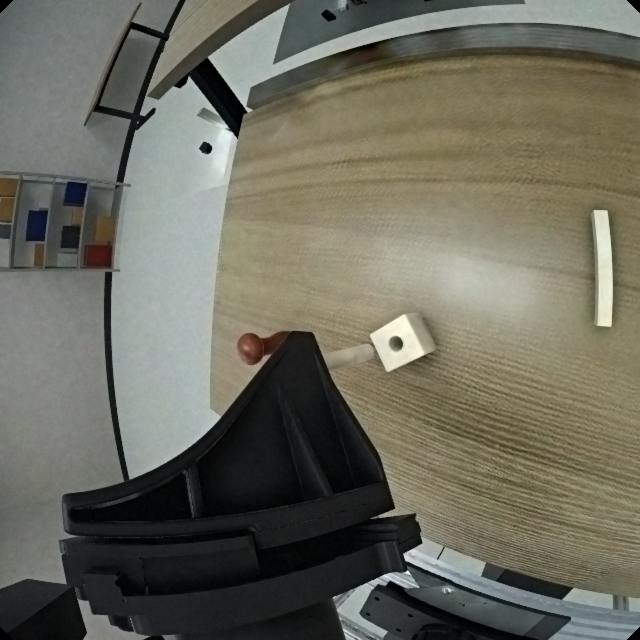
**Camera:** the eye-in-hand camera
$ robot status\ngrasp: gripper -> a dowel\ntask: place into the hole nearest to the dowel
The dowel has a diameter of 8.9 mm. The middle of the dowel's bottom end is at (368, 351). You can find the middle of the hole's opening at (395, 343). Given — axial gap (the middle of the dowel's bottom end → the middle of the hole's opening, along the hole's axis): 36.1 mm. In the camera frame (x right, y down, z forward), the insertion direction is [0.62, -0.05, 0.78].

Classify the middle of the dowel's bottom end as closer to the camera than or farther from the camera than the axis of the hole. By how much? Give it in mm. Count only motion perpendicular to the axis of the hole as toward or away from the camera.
0.1 mm farther
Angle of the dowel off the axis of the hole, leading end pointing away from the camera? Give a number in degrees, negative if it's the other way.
-14.6
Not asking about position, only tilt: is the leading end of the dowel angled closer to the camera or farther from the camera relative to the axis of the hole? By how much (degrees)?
14.6° closer
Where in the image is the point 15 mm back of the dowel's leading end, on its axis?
(348, 356)
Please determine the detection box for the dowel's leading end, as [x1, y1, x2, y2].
[362, 343, 374, 359]
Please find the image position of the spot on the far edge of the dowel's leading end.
(362, 353)
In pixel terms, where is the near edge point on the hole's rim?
(402, 341)
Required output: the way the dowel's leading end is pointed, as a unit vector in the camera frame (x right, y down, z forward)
[0.79, -0.12, 0.60]
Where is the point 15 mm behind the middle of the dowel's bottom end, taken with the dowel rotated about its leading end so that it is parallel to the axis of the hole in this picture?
(353, 355)
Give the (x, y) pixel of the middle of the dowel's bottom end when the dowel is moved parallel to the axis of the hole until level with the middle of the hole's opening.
(395, 343)
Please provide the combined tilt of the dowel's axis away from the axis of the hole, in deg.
14.6
